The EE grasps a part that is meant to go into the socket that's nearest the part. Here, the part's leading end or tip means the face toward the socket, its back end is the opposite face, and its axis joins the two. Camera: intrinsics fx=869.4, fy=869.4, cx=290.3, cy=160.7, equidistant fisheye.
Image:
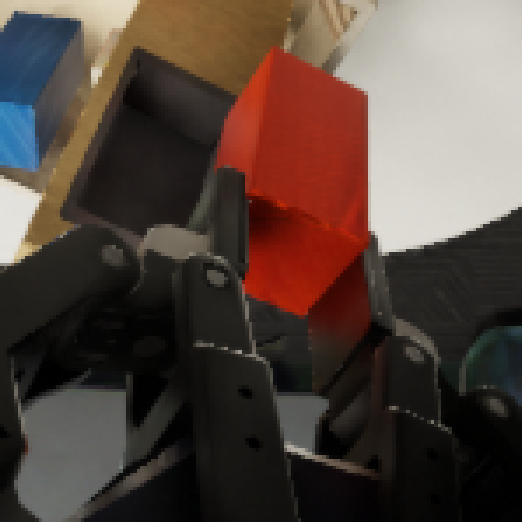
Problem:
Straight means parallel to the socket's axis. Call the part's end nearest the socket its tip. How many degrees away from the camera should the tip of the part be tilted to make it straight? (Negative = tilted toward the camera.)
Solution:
3°
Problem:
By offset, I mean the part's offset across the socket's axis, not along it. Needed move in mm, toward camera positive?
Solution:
-3 mm
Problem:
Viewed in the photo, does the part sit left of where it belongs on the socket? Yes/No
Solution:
No
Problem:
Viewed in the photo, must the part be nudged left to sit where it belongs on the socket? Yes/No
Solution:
Yes
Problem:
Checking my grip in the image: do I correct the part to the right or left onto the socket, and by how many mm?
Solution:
Left, 28 mm
